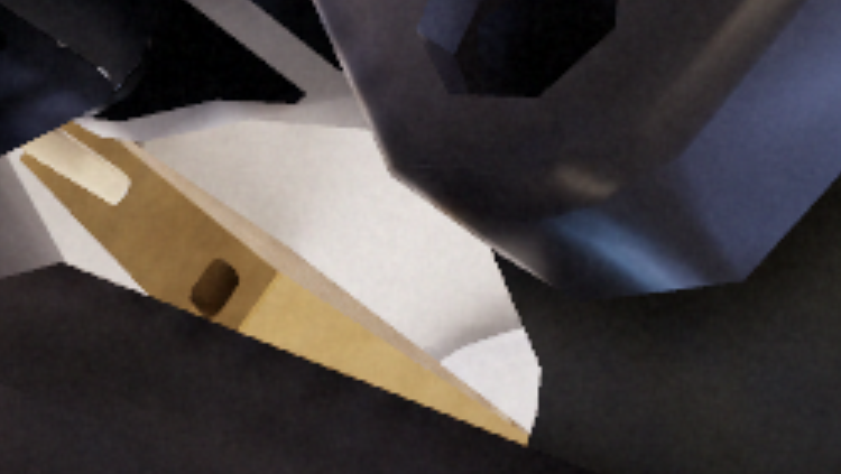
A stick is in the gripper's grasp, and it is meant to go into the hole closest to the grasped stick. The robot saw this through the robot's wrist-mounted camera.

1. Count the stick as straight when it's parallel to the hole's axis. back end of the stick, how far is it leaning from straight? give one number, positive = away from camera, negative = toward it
-8°
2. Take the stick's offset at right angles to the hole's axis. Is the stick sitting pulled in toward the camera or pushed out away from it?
Pushed out away from the camera, 2.3 mm.
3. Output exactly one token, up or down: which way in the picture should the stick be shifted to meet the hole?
down
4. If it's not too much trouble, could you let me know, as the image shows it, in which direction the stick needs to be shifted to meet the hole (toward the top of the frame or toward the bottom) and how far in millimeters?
Toward the bottom of the frame, 3.7 mm
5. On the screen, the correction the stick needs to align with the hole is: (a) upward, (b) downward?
(b) downward
